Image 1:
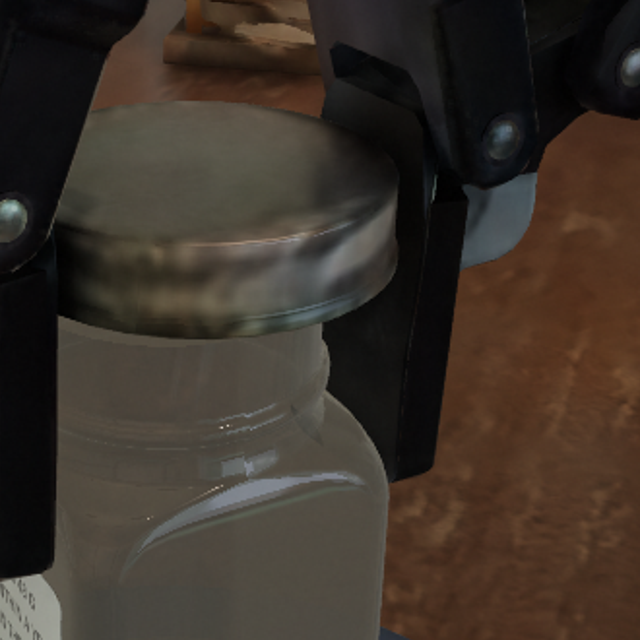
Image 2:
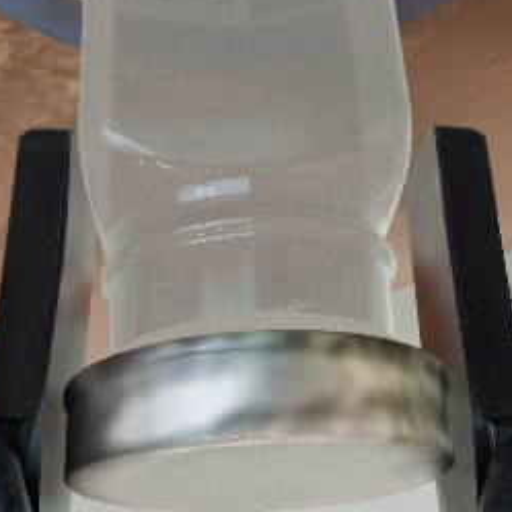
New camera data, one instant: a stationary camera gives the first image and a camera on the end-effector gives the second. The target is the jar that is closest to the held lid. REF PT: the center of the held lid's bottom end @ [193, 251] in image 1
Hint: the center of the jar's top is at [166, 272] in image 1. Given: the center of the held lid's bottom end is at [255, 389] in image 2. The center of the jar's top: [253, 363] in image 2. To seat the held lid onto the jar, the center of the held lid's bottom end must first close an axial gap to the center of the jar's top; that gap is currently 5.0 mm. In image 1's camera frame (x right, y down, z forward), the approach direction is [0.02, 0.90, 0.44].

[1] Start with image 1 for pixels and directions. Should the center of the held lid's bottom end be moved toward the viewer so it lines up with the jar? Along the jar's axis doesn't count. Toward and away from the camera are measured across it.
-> no

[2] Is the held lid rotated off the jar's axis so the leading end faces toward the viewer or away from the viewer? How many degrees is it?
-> toward, 0.1°
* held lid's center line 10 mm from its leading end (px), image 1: [196, 168]
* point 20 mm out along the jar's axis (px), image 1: [168, 110]
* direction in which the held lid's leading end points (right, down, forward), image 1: [0.01, 0.90, 0.44]
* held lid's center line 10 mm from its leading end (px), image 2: [259, 475]
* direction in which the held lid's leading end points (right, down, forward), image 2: [-0.04, -0.87, 0.50]
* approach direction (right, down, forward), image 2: [-0.05, -0.87, 0.50]
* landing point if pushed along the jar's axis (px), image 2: [253, 348]
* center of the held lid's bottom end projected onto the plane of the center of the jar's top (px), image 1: [193, 291]
